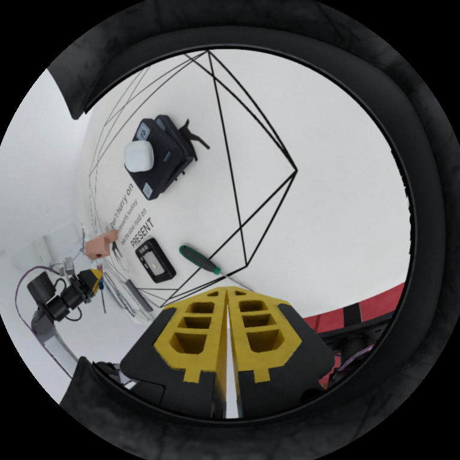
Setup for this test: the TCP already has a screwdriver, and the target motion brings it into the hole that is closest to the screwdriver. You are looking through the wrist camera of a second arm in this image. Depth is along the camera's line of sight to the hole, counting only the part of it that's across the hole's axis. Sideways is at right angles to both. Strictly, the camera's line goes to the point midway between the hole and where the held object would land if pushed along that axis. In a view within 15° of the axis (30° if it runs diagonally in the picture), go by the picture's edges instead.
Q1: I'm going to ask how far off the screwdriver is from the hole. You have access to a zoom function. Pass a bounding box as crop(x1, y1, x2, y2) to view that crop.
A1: crop(40, 210, 140, 310)
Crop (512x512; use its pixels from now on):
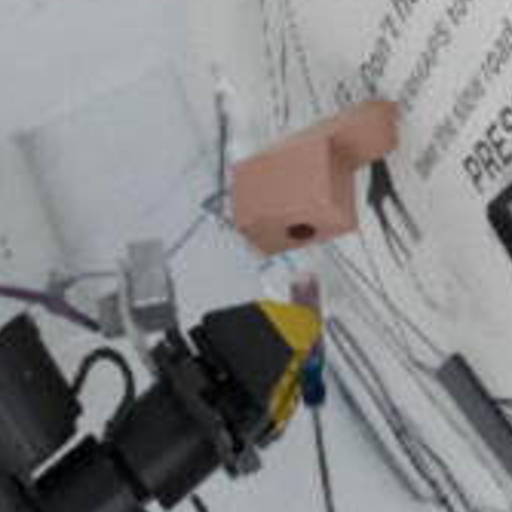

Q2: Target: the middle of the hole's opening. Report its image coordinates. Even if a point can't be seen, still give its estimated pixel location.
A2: (301, 231)

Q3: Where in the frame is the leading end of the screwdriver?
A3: (304, 273)

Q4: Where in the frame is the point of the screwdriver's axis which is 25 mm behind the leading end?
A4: (306, 312)

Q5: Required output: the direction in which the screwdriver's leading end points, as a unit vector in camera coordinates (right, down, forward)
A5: [-0.39, -0.80, 0.46]

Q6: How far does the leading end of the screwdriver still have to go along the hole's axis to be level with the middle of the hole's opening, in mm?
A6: 30 mm

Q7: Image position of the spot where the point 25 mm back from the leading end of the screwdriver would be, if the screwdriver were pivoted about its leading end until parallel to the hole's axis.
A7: (308, 313)

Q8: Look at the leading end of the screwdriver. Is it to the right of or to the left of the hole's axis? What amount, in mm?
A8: 0 mm

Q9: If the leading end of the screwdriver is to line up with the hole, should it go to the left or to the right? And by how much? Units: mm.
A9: 0 mm

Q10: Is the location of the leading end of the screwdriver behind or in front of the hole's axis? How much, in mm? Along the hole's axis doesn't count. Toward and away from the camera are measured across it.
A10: Hard to tell from this view: somewhere between 10 mm in front and 7 mm behind. I'd look again from closer, or from another side.

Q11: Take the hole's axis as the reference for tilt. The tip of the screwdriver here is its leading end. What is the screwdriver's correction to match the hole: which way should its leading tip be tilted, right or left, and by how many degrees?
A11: Left, 3 degrees

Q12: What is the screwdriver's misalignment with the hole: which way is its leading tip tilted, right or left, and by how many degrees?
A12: Right, 3 degrees
